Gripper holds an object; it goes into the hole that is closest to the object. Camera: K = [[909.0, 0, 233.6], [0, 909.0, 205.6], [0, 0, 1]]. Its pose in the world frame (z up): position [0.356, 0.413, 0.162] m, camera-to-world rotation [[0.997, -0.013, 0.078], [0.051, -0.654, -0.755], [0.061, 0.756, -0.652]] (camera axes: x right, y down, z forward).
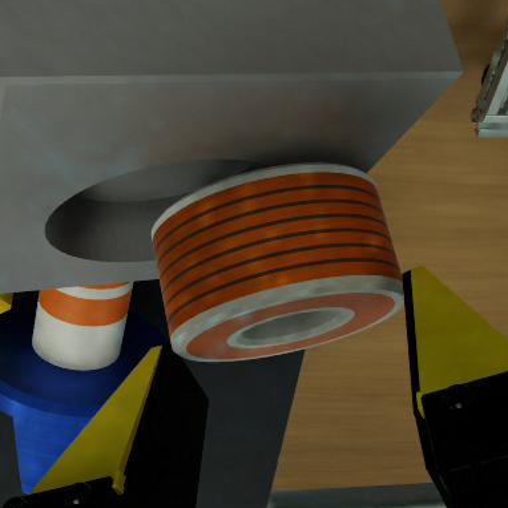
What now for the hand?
Shift the object 17.2 mm left and 3.3 mm to the near side. Then push it straight in.
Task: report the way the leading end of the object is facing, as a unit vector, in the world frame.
[-0.16, 0.32, -0.93]
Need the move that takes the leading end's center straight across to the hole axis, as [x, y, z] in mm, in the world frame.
[-17.2, 0.2, 2.9]
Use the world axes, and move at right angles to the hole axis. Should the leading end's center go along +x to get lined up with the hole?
No
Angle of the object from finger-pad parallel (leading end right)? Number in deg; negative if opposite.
0.0
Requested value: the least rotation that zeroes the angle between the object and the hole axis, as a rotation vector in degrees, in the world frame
[0, 0, 0]
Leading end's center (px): (263, 212)
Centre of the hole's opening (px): (172, 216)
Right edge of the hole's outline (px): (296, 190)
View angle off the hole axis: 68.5°
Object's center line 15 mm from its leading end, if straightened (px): (280, 285)
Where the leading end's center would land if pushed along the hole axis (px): (261, 204)
